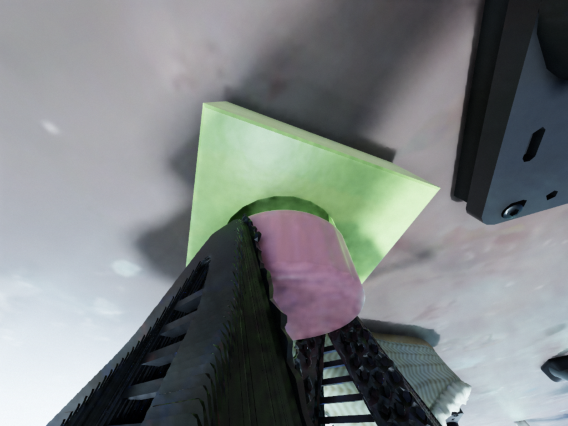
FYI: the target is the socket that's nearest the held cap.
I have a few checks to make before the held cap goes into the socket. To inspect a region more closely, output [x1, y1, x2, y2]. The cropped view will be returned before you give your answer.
[180, 150, 390, 360]
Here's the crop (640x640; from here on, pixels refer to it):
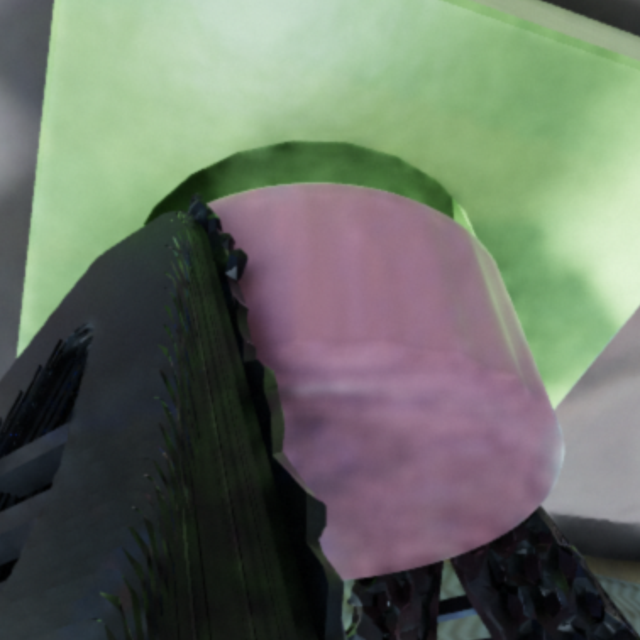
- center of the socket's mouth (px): (307, 298)
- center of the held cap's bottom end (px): (307, 317)
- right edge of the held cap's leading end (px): (492, 305)
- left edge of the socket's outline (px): (128, 314)
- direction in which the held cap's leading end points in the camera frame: [-0.05, -0.66, 0.75]
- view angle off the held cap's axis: 53.6°
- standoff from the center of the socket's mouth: 7.7 mm
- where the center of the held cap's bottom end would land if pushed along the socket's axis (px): (304, 282)
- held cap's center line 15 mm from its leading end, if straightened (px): (315, 407)
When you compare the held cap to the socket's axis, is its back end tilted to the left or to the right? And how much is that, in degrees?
1.5° left
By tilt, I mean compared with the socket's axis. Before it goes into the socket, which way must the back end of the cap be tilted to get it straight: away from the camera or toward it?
The back end must be tilted 9.5° toward the camera.
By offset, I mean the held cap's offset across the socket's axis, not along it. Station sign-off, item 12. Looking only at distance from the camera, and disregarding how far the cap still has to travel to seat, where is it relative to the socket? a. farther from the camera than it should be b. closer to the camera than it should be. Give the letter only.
b
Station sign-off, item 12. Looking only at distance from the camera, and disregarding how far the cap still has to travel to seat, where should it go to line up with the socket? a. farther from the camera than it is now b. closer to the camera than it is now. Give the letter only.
a
